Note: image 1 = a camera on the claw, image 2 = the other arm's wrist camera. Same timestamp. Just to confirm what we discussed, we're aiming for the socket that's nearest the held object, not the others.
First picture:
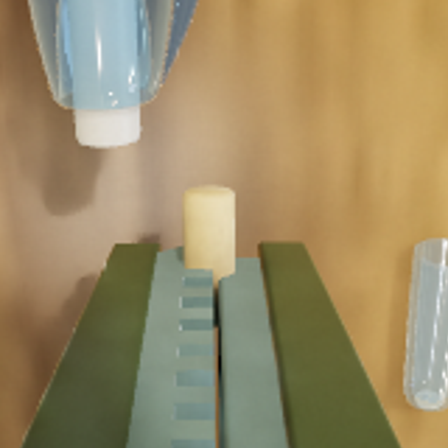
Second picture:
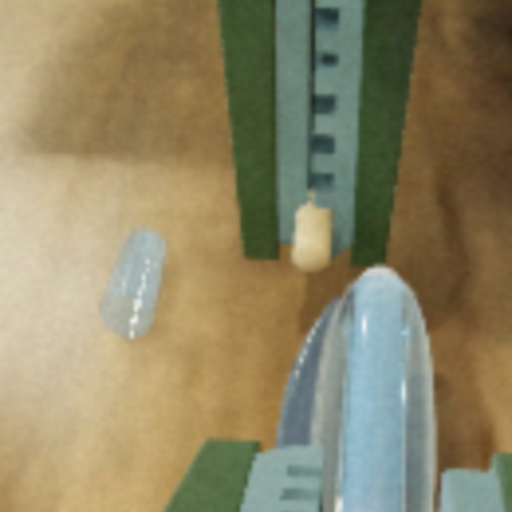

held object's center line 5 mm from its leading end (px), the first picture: (209, 260)
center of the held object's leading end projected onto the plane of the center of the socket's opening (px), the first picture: (207, 133)
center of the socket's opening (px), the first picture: (108, 137)

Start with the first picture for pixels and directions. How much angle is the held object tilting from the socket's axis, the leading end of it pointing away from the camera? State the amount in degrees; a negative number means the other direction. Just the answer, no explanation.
+8

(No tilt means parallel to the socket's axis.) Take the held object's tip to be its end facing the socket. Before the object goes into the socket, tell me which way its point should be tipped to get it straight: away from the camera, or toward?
Toward
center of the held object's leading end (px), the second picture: (311, 259)
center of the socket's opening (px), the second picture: (379, 285)
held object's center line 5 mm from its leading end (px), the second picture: (314, 223)
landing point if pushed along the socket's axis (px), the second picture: (309, 284)
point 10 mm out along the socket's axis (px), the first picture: (117, 272)
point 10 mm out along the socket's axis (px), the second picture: (381, 225)
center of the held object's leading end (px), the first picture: (208, 190)

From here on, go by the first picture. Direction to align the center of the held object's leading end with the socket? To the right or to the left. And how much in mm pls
left, 6.6 mm

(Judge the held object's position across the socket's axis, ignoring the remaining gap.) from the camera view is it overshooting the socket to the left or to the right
to the right
